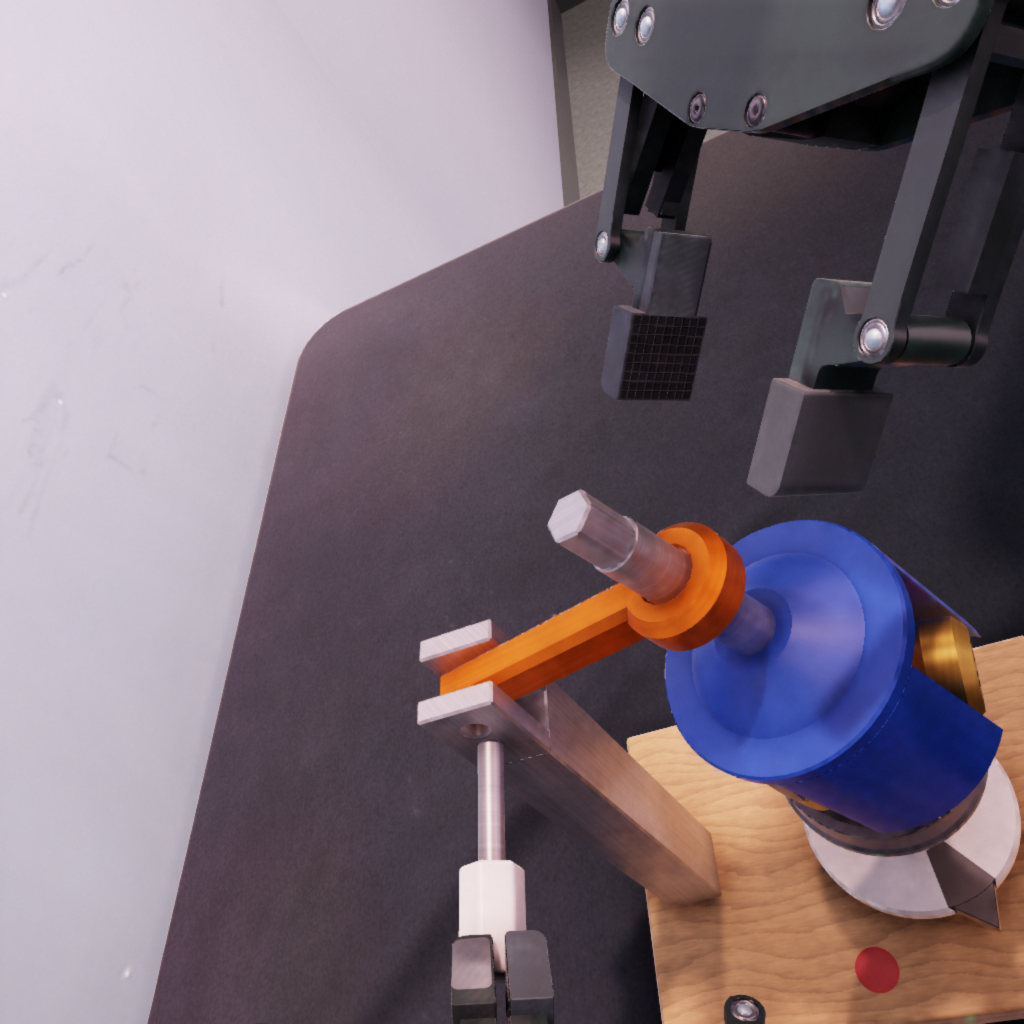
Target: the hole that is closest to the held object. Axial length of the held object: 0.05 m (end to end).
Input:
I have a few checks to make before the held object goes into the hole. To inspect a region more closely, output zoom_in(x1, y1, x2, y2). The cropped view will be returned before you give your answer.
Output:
zoom_in(390, 710, 570, 890)
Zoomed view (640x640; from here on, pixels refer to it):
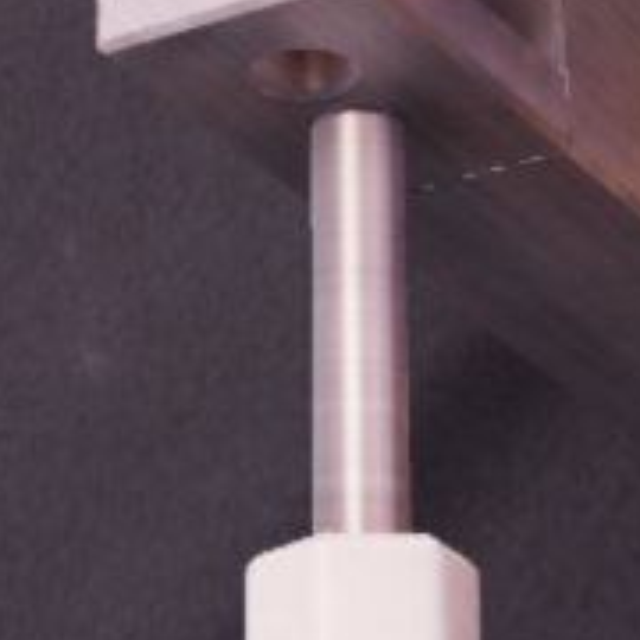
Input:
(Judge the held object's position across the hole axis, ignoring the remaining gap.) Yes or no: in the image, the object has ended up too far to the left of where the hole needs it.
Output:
No
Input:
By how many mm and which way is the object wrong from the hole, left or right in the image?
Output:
3.5 mm right
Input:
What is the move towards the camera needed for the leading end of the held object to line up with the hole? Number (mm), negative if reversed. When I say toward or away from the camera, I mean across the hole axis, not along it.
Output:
4.1
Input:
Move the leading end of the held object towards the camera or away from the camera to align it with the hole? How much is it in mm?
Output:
towards, 4.1 mm
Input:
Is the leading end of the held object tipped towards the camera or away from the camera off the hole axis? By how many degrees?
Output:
towards, 4°
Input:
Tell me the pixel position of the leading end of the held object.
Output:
(357, 115)
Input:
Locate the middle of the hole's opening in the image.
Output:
(303, 72)
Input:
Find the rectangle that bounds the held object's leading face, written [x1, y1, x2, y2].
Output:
[312, 98, 402, 132]
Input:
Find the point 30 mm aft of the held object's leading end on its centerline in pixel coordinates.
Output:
(362, 591)
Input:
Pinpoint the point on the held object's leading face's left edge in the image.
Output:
(312, 116)
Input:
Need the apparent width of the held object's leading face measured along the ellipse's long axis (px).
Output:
90 px
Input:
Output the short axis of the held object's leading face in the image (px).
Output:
33 px
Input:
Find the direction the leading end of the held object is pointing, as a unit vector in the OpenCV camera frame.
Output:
[-0.03, -0.82, 0.58]
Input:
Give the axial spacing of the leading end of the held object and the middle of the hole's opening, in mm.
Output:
1.1 mm
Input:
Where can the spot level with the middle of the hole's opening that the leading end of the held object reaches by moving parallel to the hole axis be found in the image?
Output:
(357, 99)
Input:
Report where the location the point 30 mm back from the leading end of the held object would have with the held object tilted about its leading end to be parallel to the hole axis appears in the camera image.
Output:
(363, 580)
